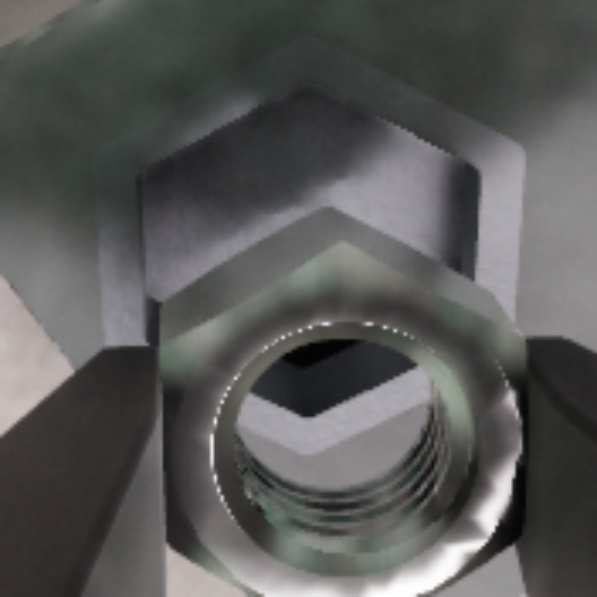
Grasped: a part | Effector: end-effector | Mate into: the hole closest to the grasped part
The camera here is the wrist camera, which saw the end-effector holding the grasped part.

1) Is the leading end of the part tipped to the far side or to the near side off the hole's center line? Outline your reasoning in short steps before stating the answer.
If it were straight, the part would be seen about 35° from end-on
It's seen about 20° from end-on
Its tail end leans 35 - 20 = 15° to the near side, so its leading end points to the far side
Answer: Far side
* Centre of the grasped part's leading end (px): [326, 384]
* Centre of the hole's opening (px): [308, 259]
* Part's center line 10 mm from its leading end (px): [341, 436]
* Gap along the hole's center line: 17.5 mm
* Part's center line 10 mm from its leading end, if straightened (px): [337, 472]
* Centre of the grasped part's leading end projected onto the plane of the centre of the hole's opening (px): [311, 261]
